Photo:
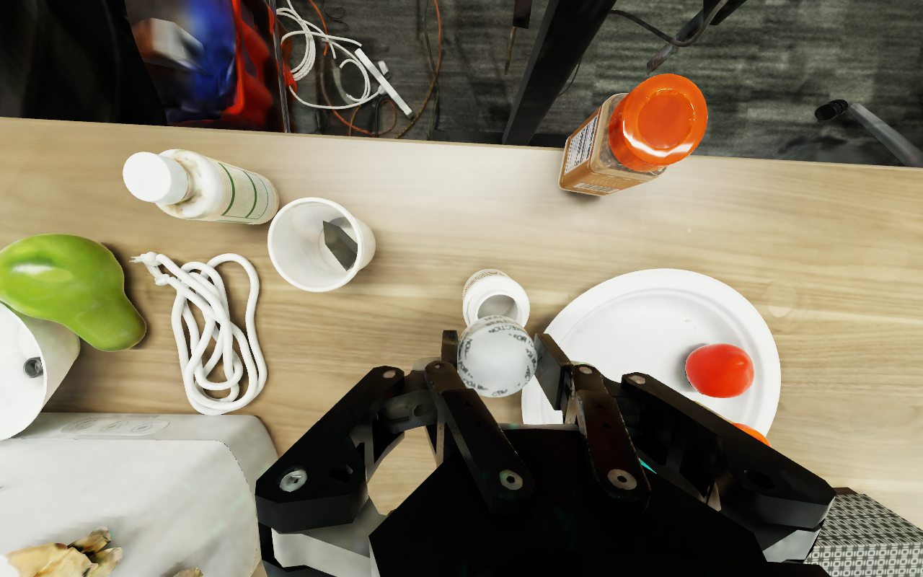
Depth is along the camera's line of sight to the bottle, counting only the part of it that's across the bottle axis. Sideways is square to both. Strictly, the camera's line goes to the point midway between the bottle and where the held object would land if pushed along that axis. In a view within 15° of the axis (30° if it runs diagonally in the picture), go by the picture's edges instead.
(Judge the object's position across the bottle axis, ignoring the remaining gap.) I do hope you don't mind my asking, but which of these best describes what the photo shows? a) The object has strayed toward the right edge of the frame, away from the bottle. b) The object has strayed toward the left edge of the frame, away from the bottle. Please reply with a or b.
b

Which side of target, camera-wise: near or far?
Far.

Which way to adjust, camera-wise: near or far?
Near.

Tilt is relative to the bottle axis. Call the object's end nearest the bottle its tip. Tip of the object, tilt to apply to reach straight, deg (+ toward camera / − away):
-8°

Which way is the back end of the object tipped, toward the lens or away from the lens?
Away from the lens
